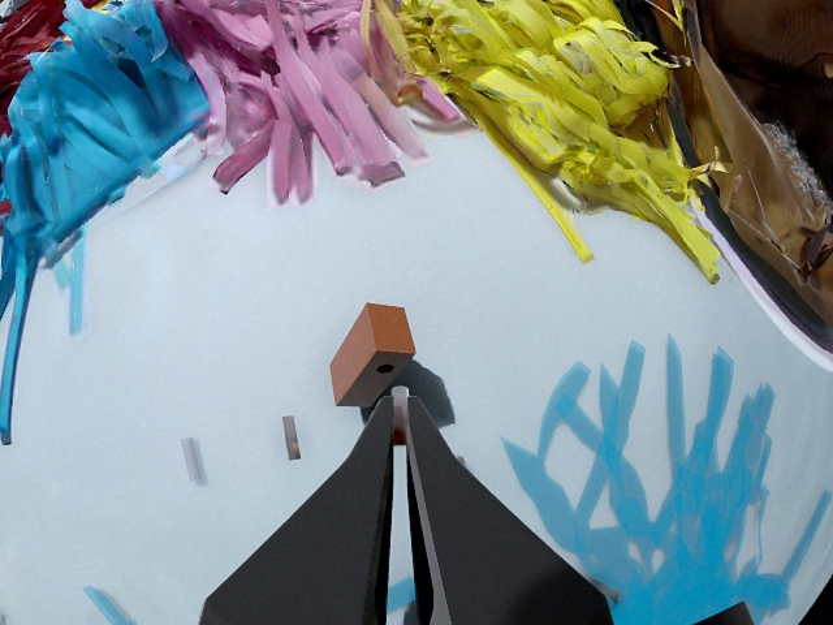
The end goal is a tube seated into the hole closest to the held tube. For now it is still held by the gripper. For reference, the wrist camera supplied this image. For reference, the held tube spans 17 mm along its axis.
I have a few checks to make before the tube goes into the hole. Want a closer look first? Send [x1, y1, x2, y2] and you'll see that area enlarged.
[310, 330, 450, 470]
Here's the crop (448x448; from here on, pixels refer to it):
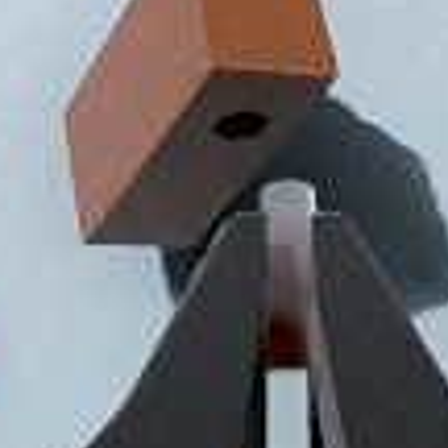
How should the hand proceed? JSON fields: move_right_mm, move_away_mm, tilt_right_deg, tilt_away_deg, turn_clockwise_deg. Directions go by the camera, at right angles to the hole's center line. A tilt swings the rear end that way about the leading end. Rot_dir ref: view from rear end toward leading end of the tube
{"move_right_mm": -2.8, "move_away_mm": -5.2, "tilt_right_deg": 12, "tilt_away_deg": 1, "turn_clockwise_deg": 0}
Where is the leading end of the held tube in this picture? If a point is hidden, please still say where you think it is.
[288, 191]
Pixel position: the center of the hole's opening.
[240, 125]
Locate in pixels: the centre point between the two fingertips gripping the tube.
[288, 265]
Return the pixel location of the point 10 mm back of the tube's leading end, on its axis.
[288, 293]
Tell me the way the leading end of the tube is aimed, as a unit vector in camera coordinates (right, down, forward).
[-0.02, -0.81, 0.59]
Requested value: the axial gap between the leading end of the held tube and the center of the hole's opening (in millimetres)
5 mm
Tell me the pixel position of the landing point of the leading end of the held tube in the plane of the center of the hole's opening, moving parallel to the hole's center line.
[276, 144]
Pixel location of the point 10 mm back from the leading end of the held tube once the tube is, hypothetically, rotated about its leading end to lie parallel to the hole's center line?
[312, 291]
